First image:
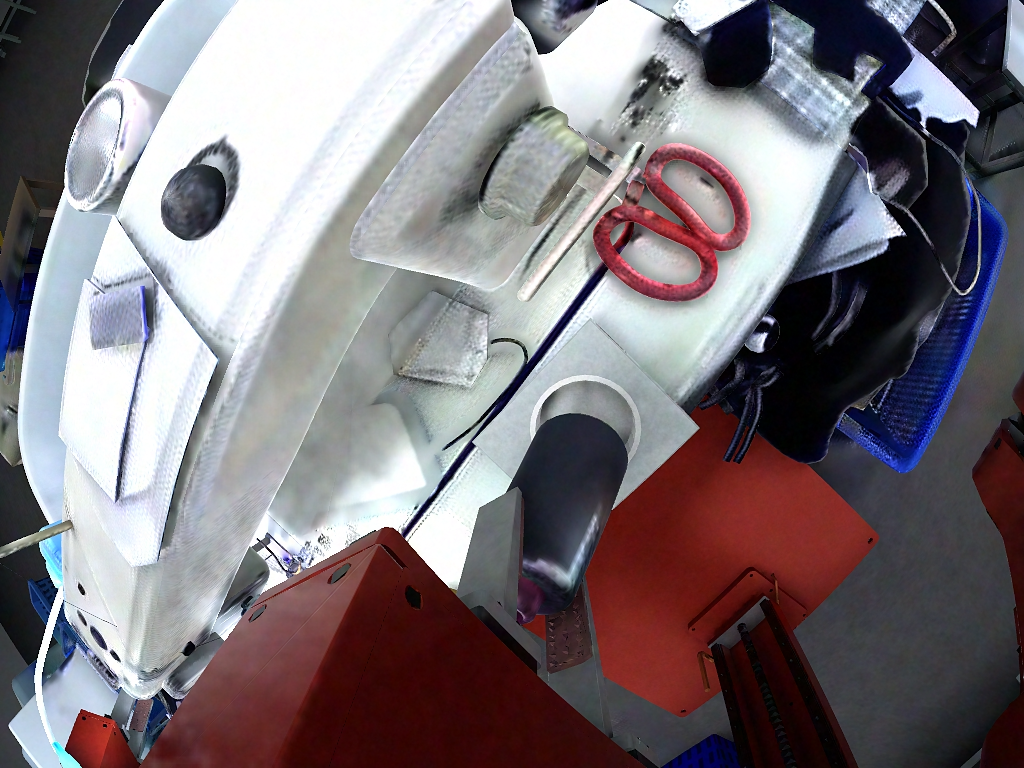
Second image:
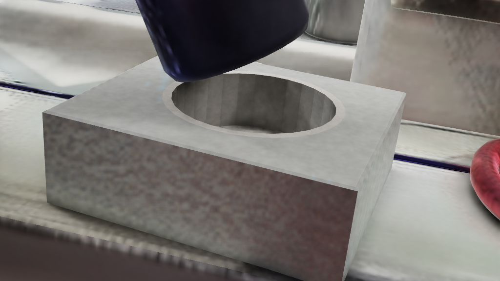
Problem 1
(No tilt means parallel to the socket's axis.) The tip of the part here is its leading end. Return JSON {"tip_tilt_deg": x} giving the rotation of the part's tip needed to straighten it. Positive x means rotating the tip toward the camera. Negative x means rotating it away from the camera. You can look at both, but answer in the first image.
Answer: {"tip_tilt_deg": -24}
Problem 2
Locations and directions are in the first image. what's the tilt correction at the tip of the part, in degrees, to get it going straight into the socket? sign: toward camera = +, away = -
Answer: -24°
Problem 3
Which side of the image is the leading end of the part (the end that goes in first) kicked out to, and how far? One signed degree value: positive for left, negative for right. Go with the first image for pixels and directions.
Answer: -11°
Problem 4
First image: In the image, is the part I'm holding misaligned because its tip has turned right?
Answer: Yes
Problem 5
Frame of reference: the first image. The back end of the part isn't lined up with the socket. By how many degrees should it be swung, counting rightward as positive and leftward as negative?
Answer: +11°
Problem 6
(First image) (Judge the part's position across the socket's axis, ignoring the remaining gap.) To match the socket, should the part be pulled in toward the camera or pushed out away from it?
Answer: Pulled in
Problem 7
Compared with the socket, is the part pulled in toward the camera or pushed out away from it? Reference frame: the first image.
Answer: Pushed out
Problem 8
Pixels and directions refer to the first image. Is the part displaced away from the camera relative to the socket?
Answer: Yes
